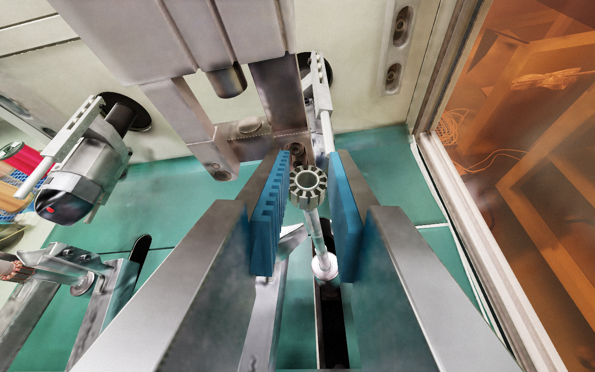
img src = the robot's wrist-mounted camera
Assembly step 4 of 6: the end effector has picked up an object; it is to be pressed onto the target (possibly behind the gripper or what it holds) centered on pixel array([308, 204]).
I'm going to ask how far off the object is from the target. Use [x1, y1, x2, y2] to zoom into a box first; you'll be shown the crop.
[260, 150, 360, 250]
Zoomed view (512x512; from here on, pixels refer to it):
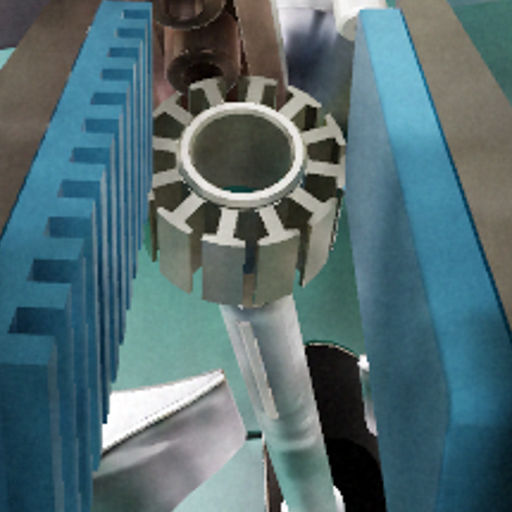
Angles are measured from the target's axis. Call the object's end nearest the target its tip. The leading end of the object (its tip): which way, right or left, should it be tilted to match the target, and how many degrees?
Right, 10°
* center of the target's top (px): [250, 280]
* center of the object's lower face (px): [237, 225]
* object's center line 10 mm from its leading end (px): [241, 159]
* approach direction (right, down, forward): [0.17, 0.55, 0.82]
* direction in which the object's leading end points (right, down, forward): [0.00, 0.57, 0.82]
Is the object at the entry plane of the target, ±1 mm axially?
no
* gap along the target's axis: 10.8 mm
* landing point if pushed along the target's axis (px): [253, 282]
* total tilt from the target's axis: 10°
